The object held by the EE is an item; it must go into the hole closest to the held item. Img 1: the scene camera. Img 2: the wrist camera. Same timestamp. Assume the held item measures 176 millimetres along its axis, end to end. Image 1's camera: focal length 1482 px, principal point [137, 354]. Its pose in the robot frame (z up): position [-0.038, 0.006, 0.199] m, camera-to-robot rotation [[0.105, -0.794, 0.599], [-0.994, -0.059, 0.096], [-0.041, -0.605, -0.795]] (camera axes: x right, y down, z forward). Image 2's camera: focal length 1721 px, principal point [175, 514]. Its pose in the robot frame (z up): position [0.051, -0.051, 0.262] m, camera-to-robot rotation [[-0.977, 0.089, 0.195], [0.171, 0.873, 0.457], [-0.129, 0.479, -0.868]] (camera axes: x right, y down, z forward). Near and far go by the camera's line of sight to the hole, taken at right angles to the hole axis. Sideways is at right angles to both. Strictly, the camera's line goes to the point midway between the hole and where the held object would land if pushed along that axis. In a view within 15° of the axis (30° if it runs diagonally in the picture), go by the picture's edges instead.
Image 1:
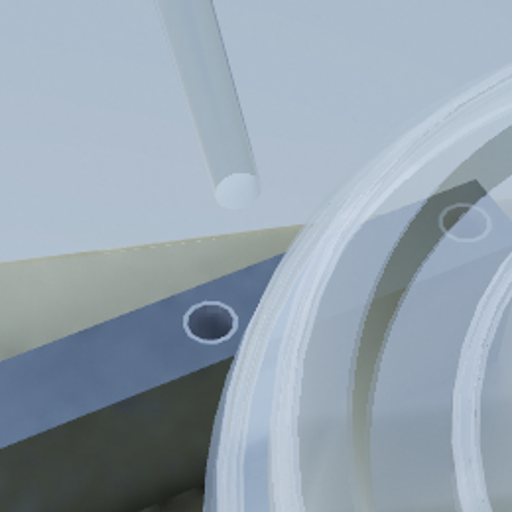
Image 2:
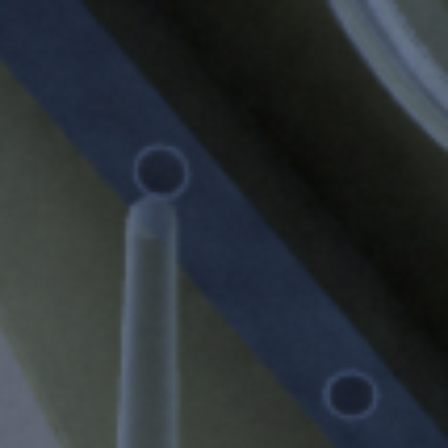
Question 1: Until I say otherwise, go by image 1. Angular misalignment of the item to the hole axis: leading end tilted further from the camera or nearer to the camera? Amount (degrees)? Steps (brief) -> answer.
If it were straight, the item would be seen about 44° from end-on
It's seen about 40° from end-on
Its rear end leans 44 - 40 = 4° nearer to the camera, so its leading end points further from the camera
=> 4° further
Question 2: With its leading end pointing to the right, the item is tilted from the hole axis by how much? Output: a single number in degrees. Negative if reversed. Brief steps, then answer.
Leading end at [238, 190]
20 mm back along its center line: [207, 83]
If it were straight, that would be at [240, 70]
The difference has a component of 33.1 px to the left
At about 8.69 px/mm, that's 33.1 / 8.69 = 3.8 mm
Its rear end leans asin(3.8 / 20) = 11° that way, so its leading end points to the right
=> 11
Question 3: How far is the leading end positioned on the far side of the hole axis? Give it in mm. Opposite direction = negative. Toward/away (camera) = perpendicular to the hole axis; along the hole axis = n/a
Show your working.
Image 1: leading end at [238, 190], hole at [210, 322]
Image 2: leading end at [152, 218], hole at [161, 172]
Let g be the gap along the axis, d the offset away from image 1's camera, and s the offset to the right in image 1
s ≈ 3.6 mm
In image 1 it looks 16.5 mm out along the axis: 0.62 g + 0.78 d - 0.01 s = 16.5
In image 2 it looks 1.3 mm across the axis (right is positive): -0.8 d - 0.6 s = 1.3
Solving: g = 32.1 mm, d = -4.3 mm
=> -4.3
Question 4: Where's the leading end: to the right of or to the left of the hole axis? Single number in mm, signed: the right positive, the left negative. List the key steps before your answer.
Leading end at [238, 190], hole at [210, 322]
Gap along the axis ≈ 32.0 mm
Pushed straight in, it lands at [235, 345]
Its miss has a component of 24.9 px to the right
Scale that way ≈ 6.94 px/mm
Offset = 24.9 / 6.94 = 3.6 mm
=> 3.6
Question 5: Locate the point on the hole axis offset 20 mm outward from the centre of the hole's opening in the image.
[210, 229]
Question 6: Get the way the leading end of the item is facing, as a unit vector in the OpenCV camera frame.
[0.23, 0.53, 0.82]
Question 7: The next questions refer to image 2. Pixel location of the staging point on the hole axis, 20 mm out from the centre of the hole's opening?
[140, 219]
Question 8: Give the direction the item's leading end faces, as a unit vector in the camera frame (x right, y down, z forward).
[0.00, -0.62, 0.78]
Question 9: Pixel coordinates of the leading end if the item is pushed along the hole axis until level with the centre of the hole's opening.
[185, 141]
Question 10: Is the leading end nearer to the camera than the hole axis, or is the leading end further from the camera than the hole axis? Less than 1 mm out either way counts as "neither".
nearer
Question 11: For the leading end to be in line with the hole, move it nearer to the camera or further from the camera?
further
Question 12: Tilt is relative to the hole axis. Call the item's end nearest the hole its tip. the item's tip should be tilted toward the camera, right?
no
